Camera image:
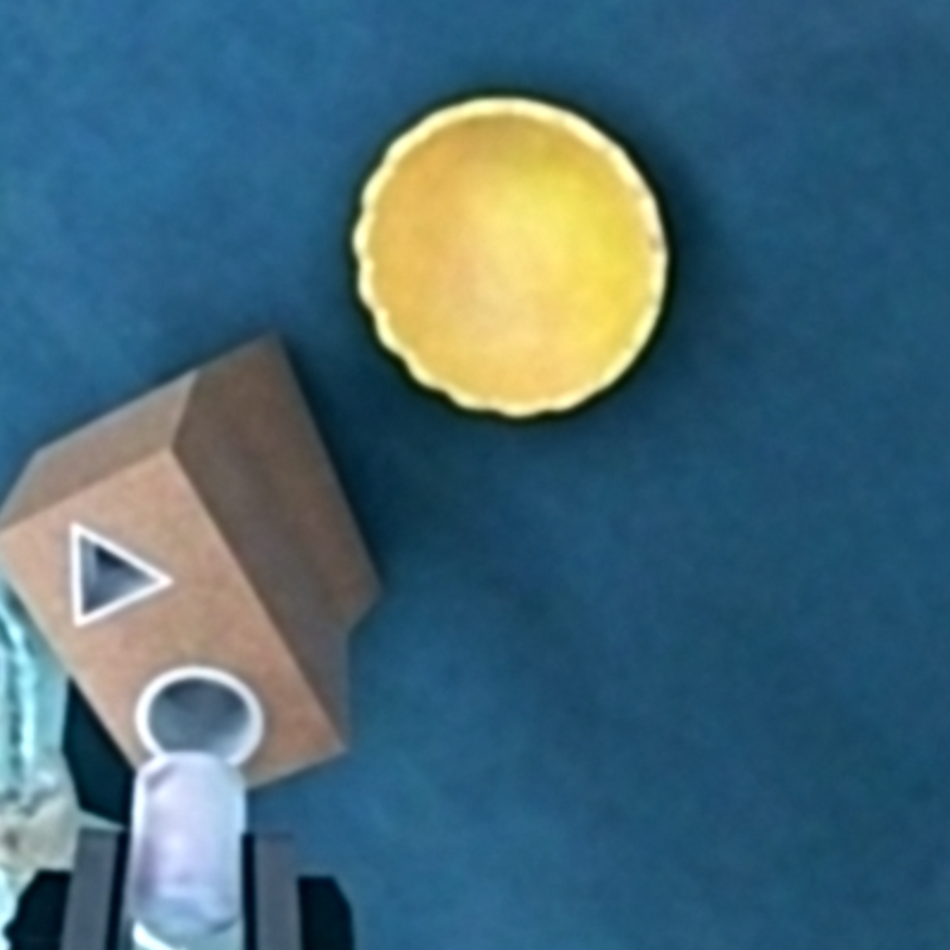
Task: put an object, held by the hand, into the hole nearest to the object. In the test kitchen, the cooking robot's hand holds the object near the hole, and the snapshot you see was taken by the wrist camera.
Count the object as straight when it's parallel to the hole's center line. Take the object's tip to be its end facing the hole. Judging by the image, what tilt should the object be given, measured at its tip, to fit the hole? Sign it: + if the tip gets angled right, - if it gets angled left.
7°
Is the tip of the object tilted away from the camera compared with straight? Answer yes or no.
no
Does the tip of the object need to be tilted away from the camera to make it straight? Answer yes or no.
yes
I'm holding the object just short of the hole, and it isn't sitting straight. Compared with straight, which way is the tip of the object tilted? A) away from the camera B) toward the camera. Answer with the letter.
B
